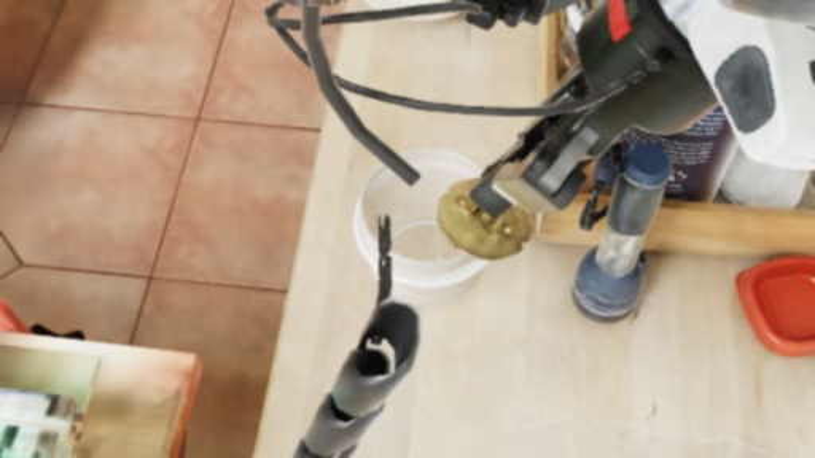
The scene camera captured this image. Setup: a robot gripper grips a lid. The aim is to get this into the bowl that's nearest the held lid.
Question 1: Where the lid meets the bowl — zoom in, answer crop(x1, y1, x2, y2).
crop(270, 68, 660, 458)
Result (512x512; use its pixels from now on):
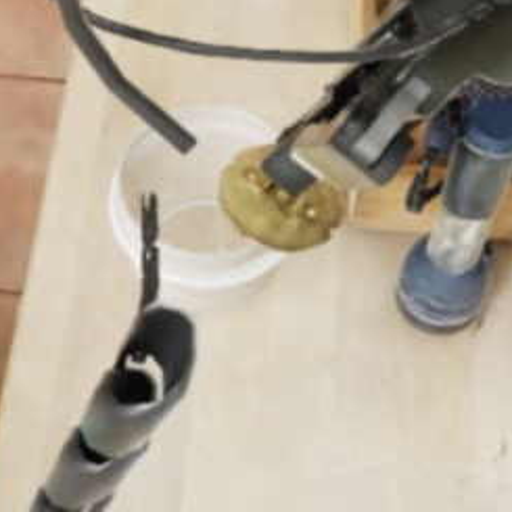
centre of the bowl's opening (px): [208, 178]
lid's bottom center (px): [281, 198]
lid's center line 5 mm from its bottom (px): [283, 191]
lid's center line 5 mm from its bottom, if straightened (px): [281, 192]
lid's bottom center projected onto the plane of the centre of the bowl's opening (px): [280, 204]
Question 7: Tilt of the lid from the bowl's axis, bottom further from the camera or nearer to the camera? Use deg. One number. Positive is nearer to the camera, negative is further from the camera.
2
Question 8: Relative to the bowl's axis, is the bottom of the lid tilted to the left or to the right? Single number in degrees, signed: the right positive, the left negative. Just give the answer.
-10
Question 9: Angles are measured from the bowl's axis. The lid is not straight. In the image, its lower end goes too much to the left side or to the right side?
left
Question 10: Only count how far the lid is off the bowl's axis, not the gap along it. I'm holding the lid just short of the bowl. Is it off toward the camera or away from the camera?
It's off toward the camera.
